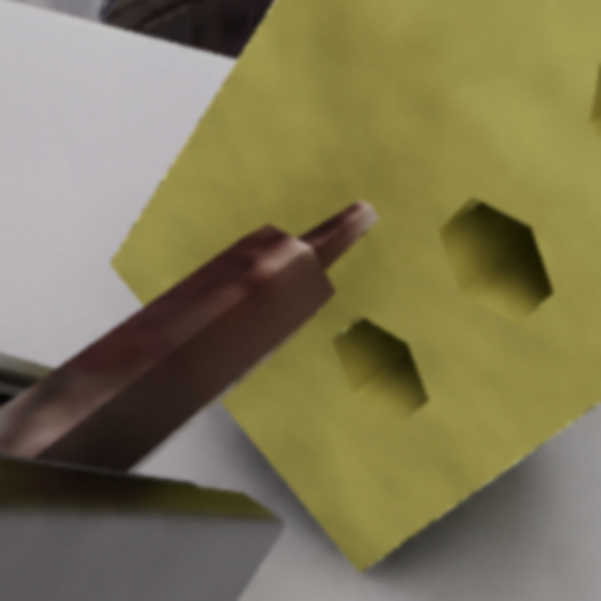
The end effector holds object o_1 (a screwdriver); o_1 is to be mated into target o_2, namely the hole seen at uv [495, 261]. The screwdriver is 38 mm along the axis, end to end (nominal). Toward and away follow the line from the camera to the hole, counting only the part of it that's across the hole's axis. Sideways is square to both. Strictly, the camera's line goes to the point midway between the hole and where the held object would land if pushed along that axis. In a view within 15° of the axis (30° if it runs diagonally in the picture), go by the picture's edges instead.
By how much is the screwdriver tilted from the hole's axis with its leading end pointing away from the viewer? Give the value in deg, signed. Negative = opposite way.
-6.7
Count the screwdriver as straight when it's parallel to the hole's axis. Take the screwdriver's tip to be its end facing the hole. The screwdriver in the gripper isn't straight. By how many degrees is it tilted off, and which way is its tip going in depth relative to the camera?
6.7°, tip toward the camera
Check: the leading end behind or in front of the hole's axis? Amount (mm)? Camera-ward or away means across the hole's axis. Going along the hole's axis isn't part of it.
3.8 mm behind
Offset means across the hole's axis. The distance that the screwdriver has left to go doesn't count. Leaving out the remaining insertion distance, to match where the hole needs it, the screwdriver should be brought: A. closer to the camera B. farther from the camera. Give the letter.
A
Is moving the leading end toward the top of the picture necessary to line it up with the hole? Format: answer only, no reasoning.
no
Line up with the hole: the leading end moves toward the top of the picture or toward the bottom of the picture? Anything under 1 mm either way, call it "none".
down
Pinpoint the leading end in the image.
(366, 212)
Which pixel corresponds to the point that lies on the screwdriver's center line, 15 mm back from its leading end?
(196, 344)
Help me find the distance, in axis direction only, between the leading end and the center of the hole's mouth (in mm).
4.4
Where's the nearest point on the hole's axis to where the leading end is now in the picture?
(458, 289)
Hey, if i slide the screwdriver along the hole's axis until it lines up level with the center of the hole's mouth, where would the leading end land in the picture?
(406, 188)
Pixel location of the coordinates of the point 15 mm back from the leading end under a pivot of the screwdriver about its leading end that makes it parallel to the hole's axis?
(190, 317)
